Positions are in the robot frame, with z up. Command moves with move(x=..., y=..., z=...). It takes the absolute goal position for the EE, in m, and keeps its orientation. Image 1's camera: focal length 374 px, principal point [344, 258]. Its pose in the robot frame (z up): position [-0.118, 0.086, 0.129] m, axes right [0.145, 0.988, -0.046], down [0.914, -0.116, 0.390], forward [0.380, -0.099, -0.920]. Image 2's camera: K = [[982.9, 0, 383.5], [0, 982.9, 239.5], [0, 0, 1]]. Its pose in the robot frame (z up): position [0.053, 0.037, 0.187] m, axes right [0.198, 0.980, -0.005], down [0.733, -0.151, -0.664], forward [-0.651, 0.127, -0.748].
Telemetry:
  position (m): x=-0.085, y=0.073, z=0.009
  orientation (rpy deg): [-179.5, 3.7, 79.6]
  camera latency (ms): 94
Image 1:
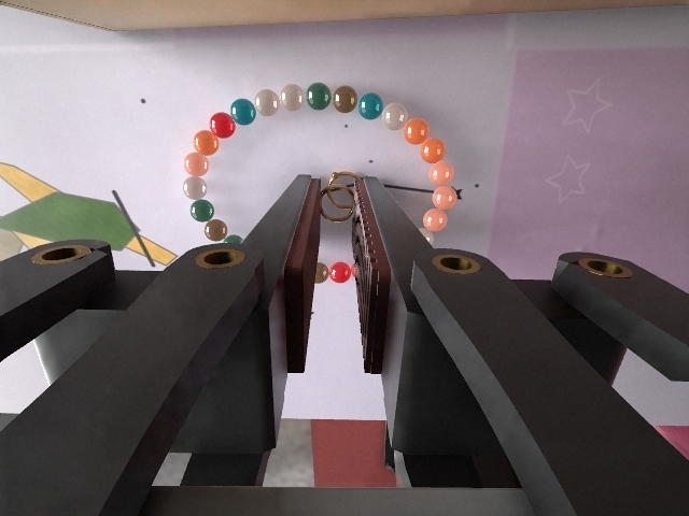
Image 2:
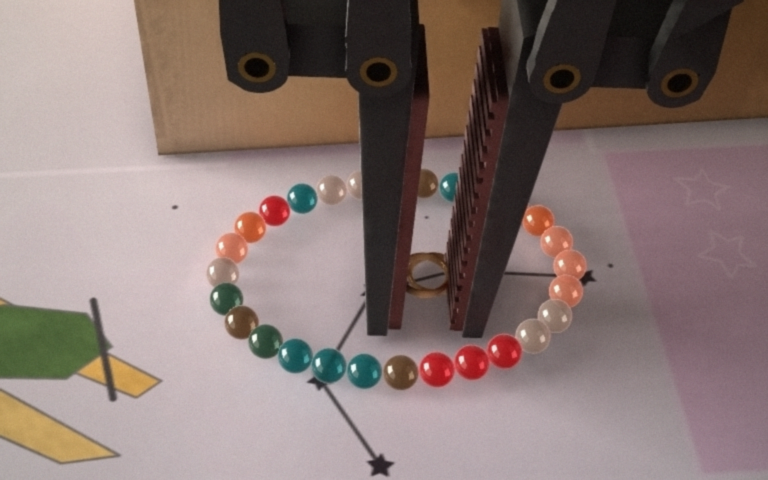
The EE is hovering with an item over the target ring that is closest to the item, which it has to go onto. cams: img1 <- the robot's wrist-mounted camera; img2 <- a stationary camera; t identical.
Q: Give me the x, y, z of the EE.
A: x=-0.085, y=0.073, z=0.009
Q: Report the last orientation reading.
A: [-179.5, 3.7, 79.6]
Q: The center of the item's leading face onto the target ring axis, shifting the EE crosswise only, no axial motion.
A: move(x=-0.088, y=0.076, z=0.009)
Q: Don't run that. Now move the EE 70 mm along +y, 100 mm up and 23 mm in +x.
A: move(x=-0.062, y=0.143, z=0.109)
